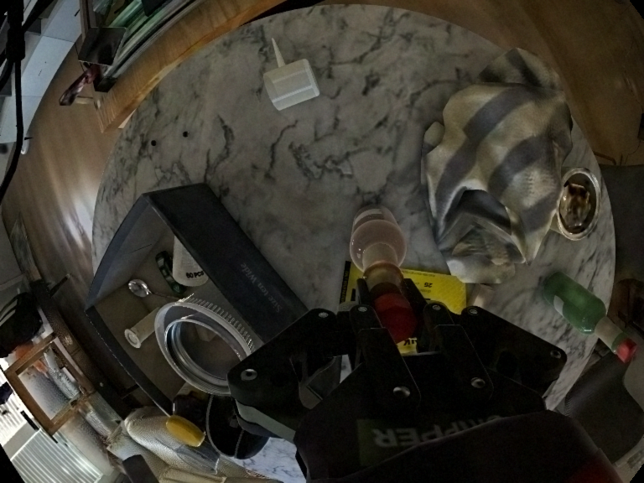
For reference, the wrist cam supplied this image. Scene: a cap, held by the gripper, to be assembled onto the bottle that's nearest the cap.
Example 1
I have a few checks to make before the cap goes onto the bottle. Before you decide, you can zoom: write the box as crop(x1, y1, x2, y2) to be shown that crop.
crop(340, 260, 440, 360)
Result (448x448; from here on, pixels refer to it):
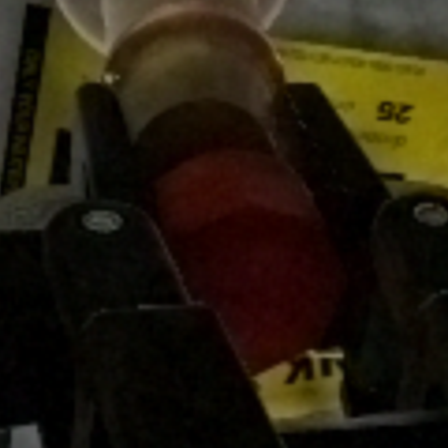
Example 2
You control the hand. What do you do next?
Swing the cap's rear end 7 degrees left, pivoting on its leading end. Shift the cap 1.7 mm left and 9.1 mm toward the camera. Then push it straight on.
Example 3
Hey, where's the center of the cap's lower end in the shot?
(224, 233)
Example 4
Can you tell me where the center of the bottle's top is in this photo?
(201, 166)
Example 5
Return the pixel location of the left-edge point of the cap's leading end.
(131, 253)
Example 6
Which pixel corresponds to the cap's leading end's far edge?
(234, 310)
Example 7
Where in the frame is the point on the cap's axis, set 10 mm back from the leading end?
(240, 275)
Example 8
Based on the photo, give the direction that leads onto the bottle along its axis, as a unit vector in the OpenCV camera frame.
[0.15, -0.29, 0.95]
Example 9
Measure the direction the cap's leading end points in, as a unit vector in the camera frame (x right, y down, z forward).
[0.04, -0.26, 0.97]
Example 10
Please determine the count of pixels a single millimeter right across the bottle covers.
8.1
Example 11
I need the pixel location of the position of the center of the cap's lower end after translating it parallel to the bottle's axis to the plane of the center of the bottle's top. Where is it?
(223, 226)
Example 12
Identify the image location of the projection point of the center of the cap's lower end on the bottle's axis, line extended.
(202, 172)
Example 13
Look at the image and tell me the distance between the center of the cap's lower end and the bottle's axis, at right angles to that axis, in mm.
9.2
